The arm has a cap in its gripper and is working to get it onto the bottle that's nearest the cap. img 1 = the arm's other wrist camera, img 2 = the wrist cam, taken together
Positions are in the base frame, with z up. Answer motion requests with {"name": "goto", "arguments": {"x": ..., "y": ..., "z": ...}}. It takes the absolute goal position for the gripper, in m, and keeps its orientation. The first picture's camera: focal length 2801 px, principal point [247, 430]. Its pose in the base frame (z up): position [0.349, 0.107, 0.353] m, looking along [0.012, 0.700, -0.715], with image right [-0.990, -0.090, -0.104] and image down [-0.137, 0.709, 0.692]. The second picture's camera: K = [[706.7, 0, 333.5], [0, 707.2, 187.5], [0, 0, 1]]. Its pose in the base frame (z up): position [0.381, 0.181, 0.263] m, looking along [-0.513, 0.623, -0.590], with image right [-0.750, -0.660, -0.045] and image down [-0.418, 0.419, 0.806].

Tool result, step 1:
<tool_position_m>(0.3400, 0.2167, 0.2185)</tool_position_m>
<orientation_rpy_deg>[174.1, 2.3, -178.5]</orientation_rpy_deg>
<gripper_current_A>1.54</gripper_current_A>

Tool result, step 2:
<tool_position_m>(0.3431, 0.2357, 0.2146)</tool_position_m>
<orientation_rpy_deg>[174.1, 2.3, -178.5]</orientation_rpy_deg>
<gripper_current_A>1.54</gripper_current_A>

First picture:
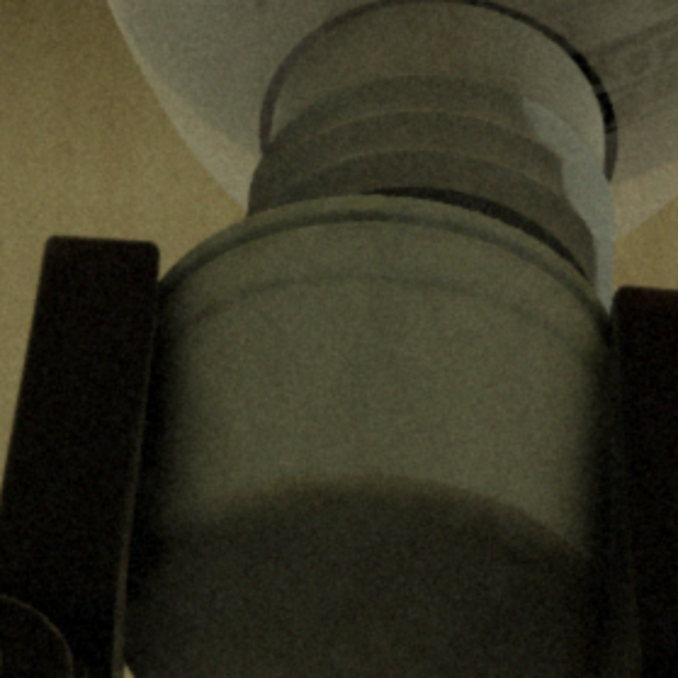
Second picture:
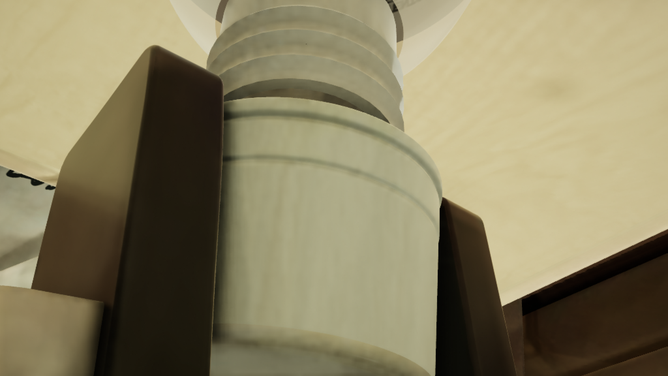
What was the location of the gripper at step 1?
(0.3400, 0.2167, 0.2185)

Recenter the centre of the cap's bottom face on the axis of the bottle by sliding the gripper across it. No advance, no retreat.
{"name": "goto", "arguments": {"x": 0.3401, "y": 0.2403, "z": 0.2146}}

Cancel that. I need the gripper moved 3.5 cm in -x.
{"name": "goto", "arguments": {"x": 0.3081, "y": 0.2357, "z": 0.2146}}
